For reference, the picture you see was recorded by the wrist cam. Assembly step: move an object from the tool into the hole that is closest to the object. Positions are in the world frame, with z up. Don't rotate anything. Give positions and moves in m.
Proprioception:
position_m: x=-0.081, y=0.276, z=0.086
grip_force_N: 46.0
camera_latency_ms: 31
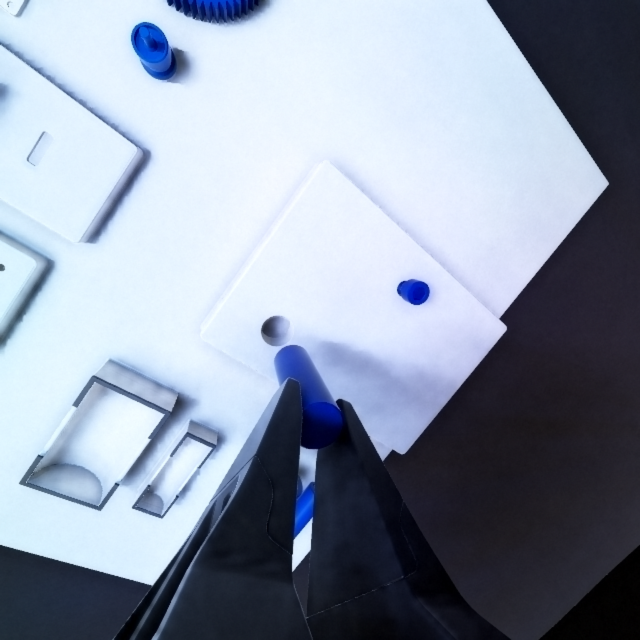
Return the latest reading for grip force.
46.0 N
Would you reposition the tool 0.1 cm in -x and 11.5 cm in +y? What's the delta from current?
x=-0.001, y=0.115, z=0.000
